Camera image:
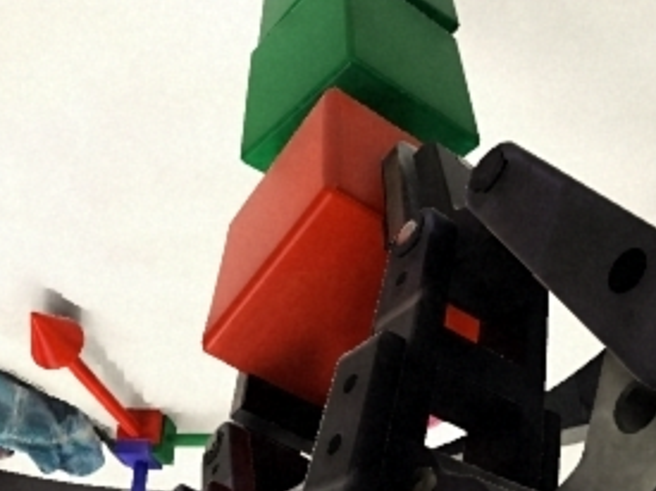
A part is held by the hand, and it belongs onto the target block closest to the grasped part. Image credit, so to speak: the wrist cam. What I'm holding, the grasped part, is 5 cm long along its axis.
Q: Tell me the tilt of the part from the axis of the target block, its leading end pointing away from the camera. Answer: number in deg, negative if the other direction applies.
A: 20

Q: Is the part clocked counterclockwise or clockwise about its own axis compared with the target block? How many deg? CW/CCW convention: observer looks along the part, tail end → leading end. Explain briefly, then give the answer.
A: Across its leading end, its midline runs from [275, 158] to [430, 250]
Matched to the target block, that would run from [280, 151] to [424, 256]
So it's rolled about 6° counterclockwise
Answer: Counterclockwise, 6°
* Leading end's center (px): [355, 206]
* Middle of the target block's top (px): [360, 154]
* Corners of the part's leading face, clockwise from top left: [330, 82], [488, 183], [376, 309], [225, 225]
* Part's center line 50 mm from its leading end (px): [359, 331]
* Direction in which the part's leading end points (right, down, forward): [-0.01, -0.37, 0.93]
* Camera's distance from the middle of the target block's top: 20.0 cm
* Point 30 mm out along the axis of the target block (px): [365, 240]

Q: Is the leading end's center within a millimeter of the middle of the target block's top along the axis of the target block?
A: No
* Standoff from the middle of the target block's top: 18.7 mm
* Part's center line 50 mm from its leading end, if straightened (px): [363, 380]
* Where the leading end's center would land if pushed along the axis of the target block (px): [353, 154]
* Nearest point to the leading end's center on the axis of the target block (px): [363, 206]
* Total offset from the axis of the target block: 2.0 mm
